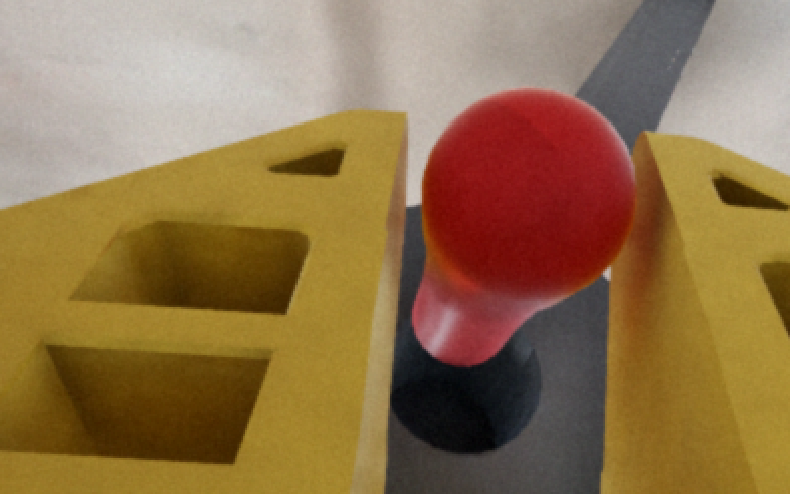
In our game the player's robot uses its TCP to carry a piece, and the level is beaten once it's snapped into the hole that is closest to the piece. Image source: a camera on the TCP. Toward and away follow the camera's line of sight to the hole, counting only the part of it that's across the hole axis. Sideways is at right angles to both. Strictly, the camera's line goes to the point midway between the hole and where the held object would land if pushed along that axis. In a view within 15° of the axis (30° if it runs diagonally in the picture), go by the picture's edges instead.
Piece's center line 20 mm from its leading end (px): [496, 255]
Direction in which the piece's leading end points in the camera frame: [-0.17, 0.36, 0.92]
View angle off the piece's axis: 18°
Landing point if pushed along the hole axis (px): [452, 340]
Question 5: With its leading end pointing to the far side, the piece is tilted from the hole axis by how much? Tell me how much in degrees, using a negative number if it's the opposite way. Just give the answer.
+8
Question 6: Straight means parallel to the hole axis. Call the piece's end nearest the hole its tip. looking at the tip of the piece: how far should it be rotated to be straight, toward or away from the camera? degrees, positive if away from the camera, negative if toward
-8°
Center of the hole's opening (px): [463, 374]
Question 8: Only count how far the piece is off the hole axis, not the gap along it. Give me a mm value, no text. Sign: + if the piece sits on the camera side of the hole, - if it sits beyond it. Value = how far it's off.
-3.2
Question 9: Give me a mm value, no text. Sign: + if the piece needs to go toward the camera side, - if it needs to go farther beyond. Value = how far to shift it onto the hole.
3.2
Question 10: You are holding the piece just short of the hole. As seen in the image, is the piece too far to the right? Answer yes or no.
No
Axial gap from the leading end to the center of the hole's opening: 5.5 mm
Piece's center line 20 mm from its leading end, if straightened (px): [500, 224]
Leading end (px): [460, 319]
